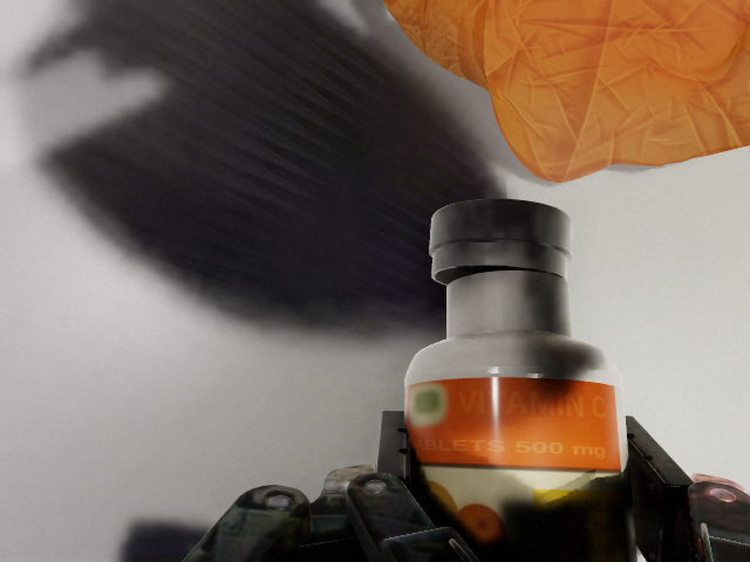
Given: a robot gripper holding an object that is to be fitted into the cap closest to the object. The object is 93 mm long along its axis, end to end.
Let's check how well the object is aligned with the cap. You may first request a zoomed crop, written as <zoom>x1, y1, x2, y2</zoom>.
<zoom>300, 152, 710, 562</zoom>
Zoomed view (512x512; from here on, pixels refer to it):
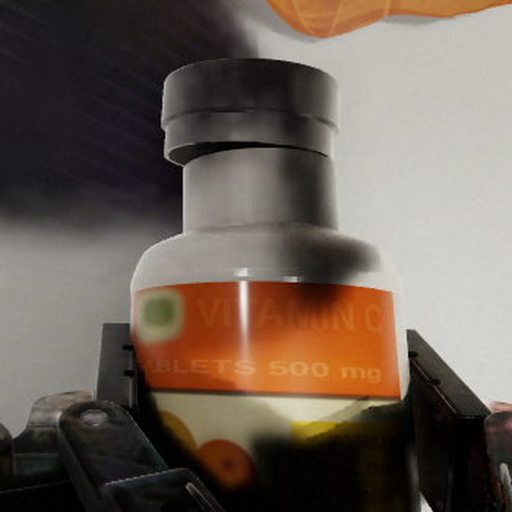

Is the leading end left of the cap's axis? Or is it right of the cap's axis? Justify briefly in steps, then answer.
Leading end at (258, 170), cap at (246, 159)
Gap along the axis ≈ 2.9 mm
Pushed straight in, it lands at (258, 157)
Its miss has a component of 11.9 px right
Scale that way ≈ 4.59 px/mm
Offset = 11.9 / 4.59 = 2.6 mm
Answer: Right

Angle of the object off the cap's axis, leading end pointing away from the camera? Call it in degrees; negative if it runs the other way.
5

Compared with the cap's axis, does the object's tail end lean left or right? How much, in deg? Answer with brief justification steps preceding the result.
Leading end at (258, 170)
50 mm back along its center line: (265, 410)
If it were straight, that would be at (247, 407)
The difference has a component of 17.8 px right
At about 5.05 px/mm, that's 17.8 / 5.05 = 3.5 mm
Its tail end leans asin(3.5 / 50) = 4° that way, so its leading end points left
Answer: 4° right

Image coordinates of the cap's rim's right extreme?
(329, 163)

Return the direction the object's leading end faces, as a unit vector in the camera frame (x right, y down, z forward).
[0.04, -0.96, 0.29]

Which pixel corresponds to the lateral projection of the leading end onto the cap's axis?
(245, 172)
